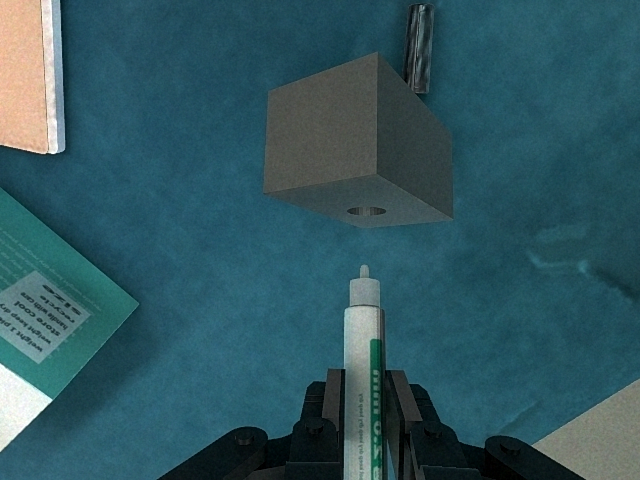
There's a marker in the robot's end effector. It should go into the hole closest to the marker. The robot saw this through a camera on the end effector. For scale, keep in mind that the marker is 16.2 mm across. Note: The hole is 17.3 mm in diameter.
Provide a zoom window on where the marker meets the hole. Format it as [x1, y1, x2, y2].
[190, 130, 500, 440]
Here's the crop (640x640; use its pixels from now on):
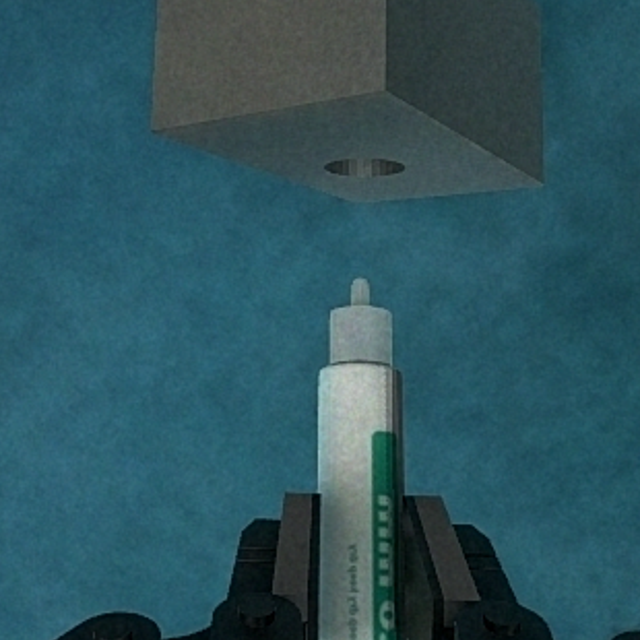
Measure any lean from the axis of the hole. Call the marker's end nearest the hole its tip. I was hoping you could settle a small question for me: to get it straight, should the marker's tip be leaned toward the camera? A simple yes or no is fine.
Yes
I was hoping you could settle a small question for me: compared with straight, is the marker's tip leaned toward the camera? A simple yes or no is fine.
No
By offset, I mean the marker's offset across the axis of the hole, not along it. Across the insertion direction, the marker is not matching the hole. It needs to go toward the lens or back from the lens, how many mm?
Back from the lens, 5 mm.
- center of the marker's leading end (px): [360, 278]
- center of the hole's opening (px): [364, 168]
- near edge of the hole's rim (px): [364, 158]
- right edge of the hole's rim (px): [405, 168]
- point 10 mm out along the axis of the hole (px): [364, 214]
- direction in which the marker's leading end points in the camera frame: [0.03, -0.94, 0.35]
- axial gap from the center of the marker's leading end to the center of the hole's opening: 24 mm
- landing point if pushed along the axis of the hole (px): [361, 163]
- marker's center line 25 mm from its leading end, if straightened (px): [358, 402]
